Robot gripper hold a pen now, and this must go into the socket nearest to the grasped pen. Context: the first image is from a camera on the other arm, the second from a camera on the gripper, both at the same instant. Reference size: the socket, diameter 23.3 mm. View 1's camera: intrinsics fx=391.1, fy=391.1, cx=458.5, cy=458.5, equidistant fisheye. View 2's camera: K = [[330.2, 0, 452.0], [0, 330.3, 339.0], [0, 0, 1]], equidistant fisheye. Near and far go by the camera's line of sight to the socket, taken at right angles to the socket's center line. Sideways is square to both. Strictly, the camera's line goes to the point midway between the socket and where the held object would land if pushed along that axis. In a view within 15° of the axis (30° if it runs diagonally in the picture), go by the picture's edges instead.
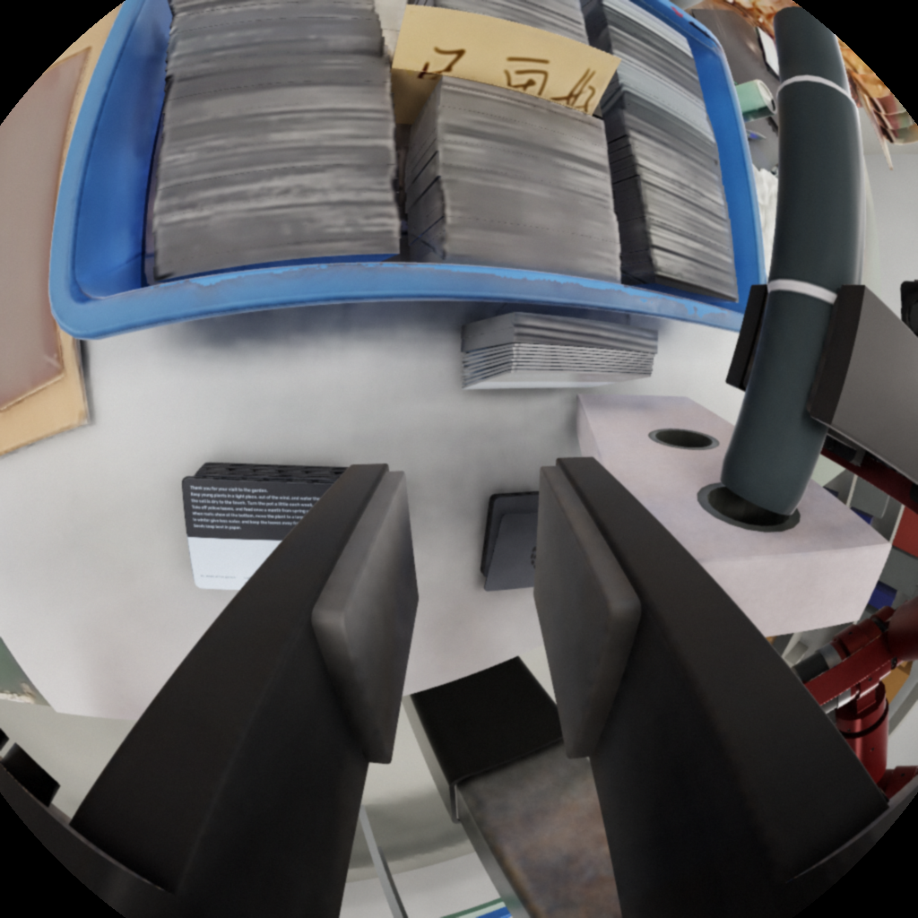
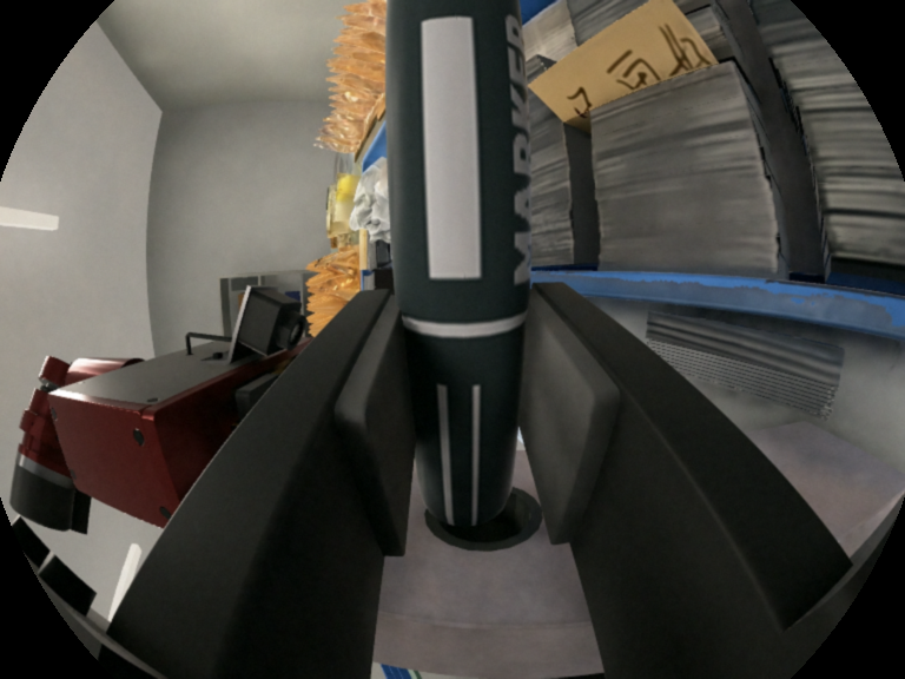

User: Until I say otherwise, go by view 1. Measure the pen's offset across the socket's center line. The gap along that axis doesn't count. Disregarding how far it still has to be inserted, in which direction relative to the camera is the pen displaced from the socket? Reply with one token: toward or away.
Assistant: toward
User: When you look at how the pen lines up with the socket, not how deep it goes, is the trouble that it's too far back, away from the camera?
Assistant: No
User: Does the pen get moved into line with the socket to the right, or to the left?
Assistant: left
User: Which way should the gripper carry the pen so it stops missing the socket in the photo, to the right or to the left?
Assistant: It should carry it to the left.
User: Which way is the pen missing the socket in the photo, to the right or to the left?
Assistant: It's missing it to the right.
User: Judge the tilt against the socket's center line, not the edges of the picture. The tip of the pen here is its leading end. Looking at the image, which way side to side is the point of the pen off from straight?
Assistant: Left
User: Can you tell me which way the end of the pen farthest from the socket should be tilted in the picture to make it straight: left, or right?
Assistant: Left
